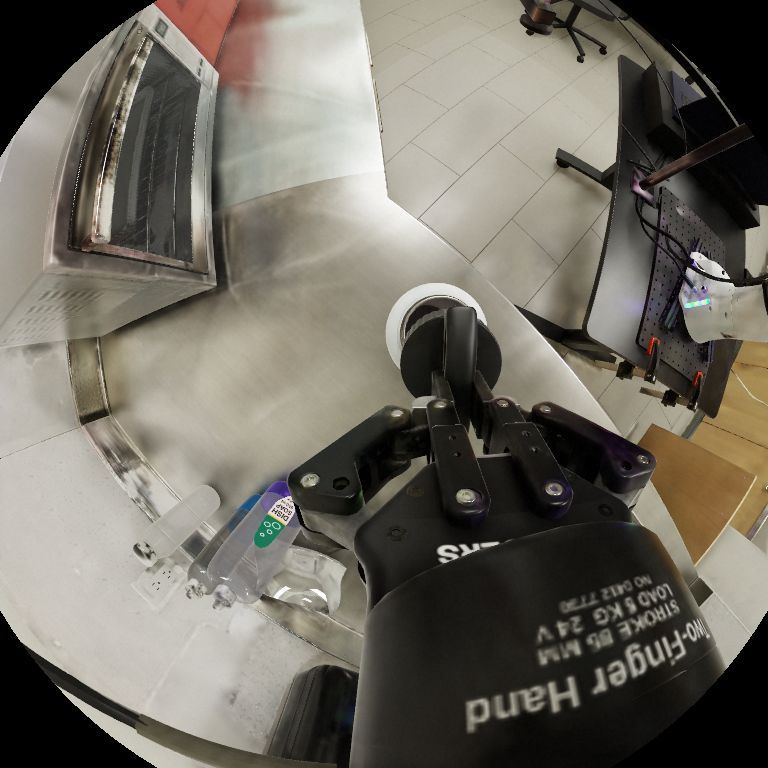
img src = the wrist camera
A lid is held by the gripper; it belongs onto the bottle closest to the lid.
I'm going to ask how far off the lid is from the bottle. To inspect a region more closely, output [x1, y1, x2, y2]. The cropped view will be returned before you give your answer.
[320, 250, 550, 480]
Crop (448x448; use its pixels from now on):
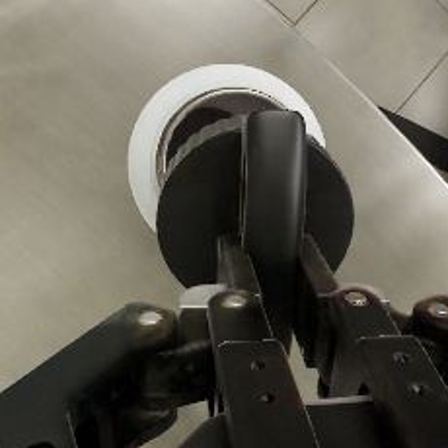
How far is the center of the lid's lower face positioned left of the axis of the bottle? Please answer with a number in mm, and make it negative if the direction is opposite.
-4.4
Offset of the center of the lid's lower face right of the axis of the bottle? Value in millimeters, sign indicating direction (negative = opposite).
4.4
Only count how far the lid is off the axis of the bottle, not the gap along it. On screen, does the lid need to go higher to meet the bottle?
Yes
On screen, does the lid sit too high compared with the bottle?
No
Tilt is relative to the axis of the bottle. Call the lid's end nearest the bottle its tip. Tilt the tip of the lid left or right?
Left
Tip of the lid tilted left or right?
Right
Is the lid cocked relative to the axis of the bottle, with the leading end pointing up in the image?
Yes
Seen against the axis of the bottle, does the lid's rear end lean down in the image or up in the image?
Down
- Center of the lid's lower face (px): (251, 205)
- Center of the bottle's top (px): (237, 165)
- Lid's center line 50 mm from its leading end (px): (266, 265)
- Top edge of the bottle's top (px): (237, 87)
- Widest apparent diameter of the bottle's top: 154 px
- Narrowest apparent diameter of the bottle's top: 150 px
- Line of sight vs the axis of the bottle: 6°
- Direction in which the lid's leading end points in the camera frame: [0.11, -0.43, 0.90]
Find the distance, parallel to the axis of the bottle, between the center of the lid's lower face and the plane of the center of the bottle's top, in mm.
Hard to tell when looking along the axis: roughly 5 to 30 mm. A side view would help.
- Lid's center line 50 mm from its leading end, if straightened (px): (273, 220)
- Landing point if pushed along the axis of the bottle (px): (247, 203)
